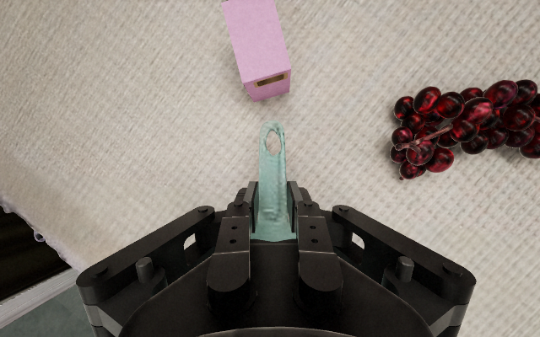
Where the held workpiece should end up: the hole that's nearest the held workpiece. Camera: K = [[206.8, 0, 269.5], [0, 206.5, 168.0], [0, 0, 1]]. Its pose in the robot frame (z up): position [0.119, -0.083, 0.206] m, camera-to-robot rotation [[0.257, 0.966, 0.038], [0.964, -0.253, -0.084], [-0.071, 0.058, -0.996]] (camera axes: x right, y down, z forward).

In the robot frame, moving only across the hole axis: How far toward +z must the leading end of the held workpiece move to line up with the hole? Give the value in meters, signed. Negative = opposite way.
-0.0027

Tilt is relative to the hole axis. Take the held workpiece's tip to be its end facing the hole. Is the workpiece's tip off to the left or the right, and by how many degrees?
The right, 14°

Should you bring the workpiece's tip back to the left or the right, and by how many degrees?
The left, 14°

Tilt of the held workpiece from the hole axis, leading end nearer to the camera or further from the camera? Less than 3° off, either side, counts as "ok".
ok

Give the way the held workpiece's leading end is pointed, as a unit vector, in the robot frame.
[-0.97, 0.24, -0.02]

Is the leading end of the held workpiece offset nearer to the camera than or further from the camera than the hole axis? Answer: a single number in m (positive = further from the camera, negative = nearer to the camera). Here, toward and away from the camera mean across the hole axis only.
-0.0027

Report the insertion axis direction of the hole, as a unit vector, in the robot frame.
[-1.00, 0.00, 0.00]

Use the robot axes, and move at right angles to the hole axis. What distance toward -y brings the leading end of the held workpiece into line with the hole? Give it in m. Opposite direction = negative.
-0.0068
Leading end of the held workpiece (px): (272, 121)
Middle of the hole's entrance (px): (270, 80)
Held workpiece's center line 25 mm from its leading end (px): (272, 153)
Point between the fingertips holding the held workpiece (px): (272, 196)
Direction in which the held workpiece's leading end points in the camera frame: [-0.01, -1.00, -0.04]
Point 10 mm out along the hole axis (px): (274, 93)
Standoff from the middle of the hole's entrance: 0.0306 m
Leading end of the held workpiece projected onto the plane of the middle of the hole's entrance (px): (261, 81)
